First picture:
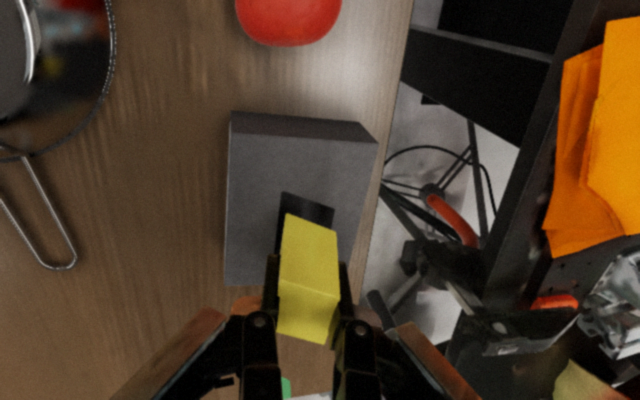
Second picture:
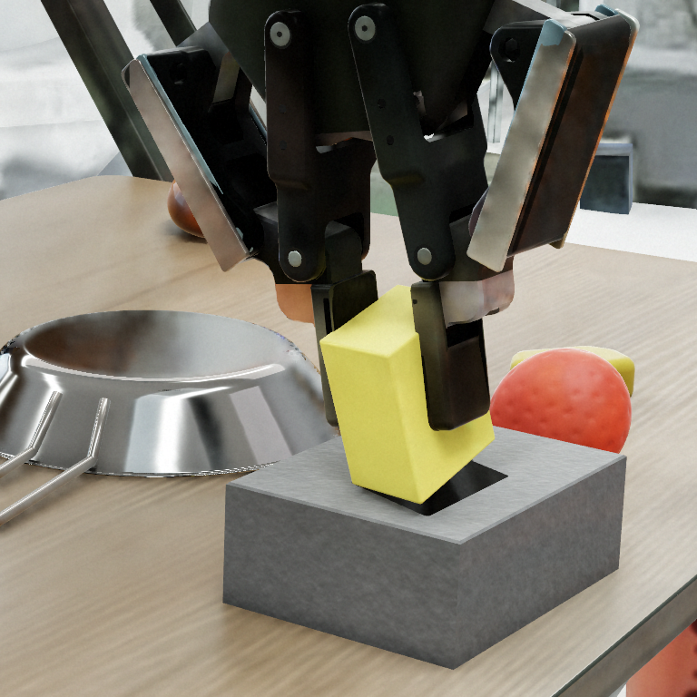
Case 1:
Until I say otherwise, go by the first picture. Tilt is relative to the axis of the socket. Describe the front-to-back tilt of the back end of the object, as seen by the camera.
Leaning away from the camera
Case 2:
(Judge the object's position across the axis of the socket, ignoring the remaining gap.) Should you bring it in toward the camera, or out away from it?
In toward the camera
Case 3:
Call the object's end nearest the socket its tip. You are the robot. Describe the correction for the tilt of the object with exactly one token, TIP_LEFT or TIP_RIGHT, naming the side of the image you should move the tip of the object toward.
TIP_LEFT
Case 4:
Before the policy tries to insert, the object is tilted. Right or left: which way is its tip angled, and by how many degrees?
Right, 13 degrees
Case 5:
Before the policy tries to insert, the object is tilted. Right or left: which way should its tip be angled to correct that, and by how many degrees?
Left, 13 degrees
